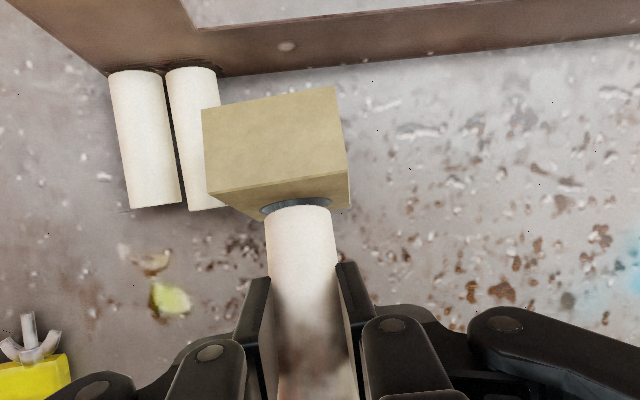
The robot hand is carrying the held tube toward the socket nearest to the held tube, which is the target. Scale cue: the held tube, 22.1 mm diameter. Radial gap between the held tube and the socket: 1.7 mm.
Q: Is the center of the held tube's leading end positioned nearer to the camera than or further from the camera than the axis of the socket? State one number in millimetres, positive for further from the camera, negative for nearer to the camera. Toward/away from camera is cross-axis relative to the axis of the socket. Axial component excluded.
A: -13.6
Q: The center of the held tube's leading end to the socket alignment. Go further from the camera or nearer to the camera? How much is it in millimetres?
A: 13.6 mm further
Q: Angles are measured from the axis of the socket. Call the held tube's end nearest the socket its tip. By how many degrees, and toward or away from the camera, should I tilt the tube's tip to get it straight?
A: 9 degrees, toward the camera.
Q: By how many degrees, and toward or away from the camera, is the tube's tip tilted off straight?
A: 9 degrees, away from the camera.
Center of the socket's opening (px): [296, 206]
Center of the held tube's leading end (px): [297, 216]
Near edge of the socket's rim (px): [295, 199]
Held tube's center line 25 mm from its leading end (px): [306, 292]
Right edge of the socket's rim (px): [329, 202]
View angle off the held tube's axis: 70°
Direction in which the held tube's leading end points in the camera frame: [-0.14, -0.92, 0.37]
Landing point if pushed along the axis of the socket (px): [295, 198]
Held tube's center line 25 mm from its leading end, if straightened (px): [307, 293]
